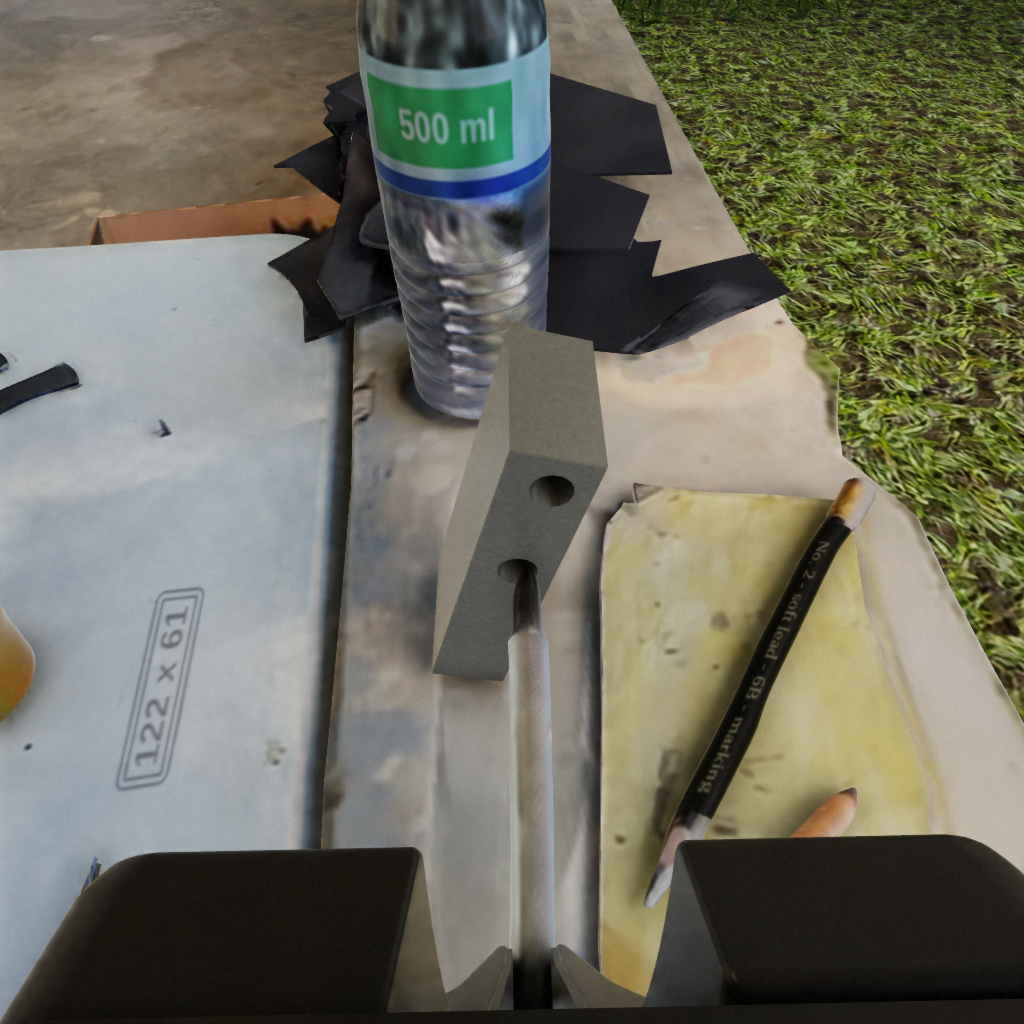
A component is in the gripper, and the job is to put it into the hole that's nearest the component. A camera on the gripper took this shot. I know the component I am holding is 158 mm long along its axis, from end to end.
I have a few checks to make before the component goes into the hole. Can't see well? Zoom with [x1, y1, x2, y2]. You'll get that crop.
[420, 540, 620, 740]
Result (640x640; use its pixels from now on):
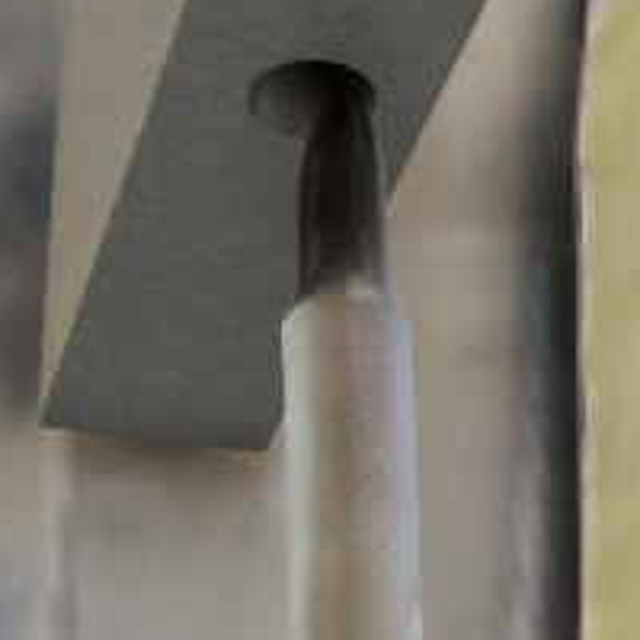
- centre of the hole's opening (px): (310, 100)
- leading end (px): (345, 101)
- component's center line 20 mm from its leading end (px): (345, 298)
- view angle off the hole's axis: 53°
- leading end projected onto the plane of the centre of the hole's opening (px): (344, 84)
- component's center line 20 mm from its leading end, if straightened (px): (350, 306)
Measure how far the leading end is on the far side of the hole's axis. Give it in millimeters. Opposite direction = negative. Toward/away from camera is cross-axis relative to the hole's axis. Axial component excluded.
-2.1
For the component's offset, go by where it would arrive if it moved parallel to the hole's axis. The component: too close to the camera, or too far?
Too close
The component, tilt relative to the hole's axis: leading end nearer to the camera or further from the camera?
further
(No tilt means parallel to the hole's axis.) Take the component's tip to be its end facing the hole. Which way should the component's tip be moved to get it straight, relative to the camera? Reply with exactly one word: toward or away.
toward
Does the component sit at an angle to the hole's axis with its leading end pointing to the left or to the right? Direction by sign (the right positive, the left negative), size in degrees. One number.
1
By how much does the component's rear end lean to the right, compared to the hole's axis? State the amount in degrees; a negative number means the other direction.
-1
